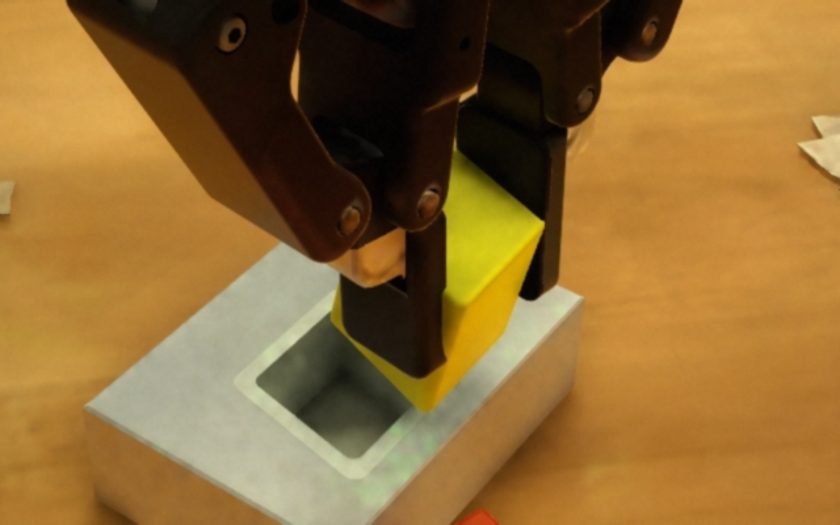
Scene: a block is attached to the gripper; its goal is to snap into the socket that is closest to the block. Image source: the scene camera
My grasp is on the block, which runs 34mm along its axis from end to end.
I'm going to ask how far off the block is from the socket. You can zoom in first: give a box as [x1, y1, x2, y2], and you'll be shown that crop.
[160, 45, 640, 525]
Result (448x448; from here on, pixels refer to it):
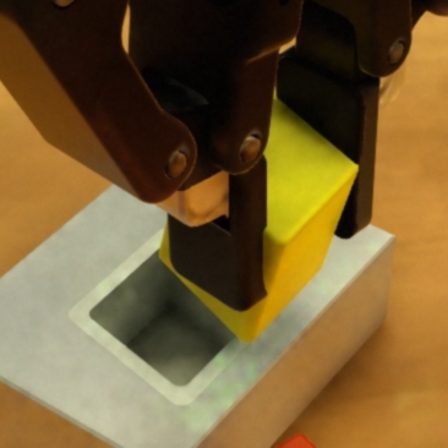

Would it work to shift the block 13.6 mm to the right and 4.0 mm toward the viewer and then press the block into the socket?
No. That move goes the wrong way. Tilt the block's top 8.9 degrees to the left and 8.9 degrees away from the viewer, pivoting on its lower end. Shift the block 13.6 mm to the left and 4.0 mm toward the viewer. Then push it straight in.
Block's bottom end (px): (239, 264)
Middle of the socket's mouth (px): (174, 311)
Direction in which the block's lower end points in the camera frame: [-0.18, 0.63, 0.75]
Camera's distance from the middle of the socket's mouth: 34.7 cm

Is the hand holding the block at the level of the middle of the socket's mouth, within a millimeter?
No
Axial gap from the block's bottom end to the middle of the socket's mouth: 10.6 mm
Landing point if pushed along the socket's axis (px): (238, 299)
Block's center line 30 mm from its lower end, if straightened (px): (244, 154)
